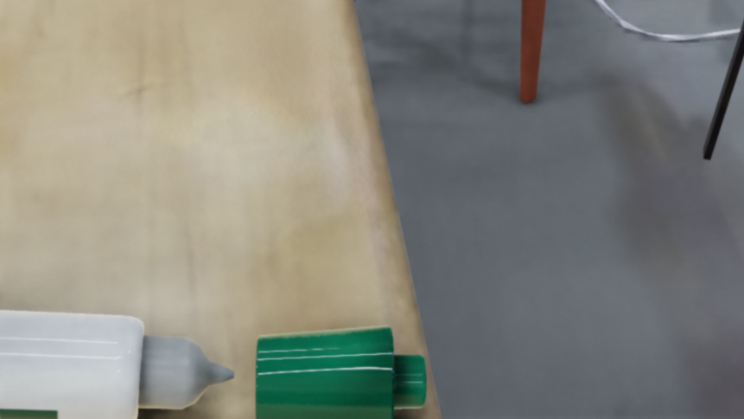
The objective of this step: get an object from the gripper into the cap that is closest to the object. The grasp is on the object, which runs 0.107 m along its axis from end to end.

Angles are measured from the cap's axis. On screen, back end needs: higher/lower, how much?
Lower, 2.4°
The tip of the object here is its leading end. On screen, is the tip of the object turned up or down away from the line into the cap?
down
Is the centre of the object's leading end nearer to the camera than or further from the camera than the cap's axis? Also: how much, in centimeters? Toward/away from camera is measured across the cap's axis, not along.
Unclear from this view: somewhere between 1.00 cm nearer and 1.00 cm further. A closer look or another angle would help.
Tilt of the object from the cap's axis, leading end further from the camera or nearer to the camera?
further
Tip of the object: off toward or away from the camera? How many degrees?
Away, 6.2°
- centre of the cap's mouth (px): (257, 382)
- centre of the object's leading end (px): (233, 374)
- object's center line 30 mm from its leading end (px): (44, 367)
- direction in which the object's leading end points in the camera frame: [0.98, 0.07, 0.21]
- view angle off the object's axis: 86.7 degrees
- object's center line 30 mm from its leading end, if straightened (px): (46, 375)
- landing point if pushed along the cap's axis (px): (257, 374)
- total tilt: 6.7 degrees
